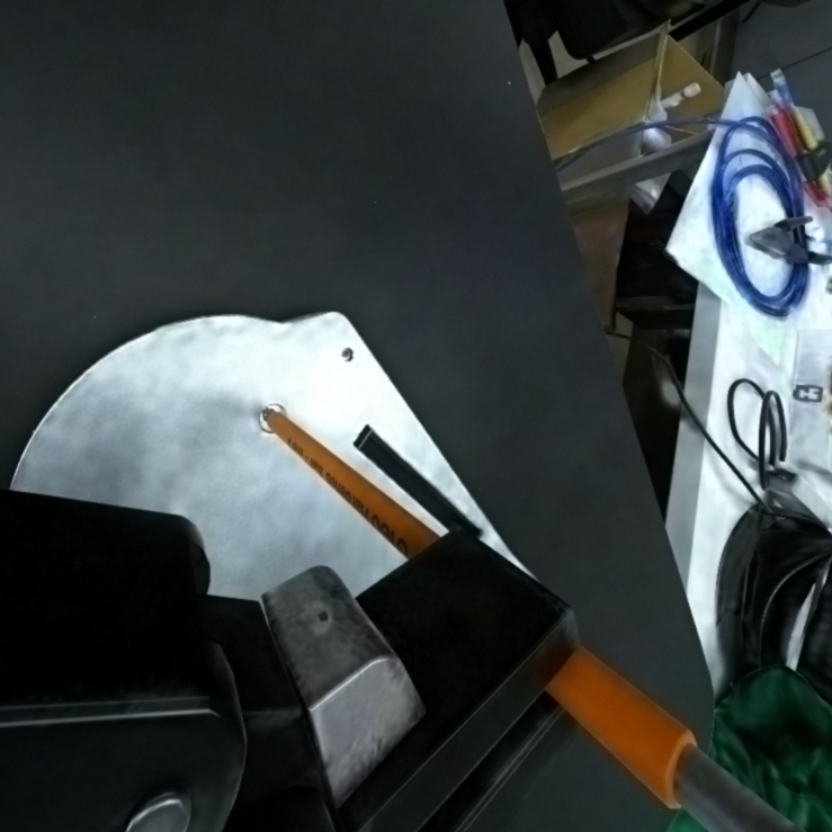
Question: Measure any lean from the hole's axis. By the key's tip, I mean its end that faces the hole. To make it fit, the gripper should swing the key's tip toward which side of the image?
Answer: Right

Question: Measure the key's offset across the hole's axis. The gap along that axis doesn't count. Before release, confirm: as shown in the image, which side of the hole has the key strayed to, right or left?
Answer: Left

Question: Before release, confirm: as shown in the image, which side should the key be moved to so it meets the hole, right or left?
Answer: Right

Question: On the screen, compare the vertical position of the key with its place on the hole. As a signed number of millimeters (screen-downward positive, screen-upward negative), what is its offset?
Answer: -3 mm

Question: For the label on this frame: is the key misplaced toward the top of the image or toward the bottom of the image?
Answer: Top

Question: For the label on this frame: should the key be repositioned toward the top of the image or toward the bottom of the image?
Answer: Bottom

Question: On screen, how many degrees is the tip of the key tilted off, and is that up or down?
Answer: 5°, up

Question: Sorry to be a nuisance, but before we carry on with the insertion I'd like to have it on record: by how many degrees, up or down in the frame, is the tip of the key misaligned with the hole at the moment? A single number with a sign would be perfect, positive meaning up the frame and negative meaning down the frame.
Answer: +5°

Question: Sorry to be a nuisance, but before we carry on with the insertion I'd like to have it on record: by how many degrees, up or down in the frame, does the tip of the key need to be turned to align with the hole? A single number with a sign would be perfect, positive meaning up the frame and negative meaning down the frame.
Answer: -5°
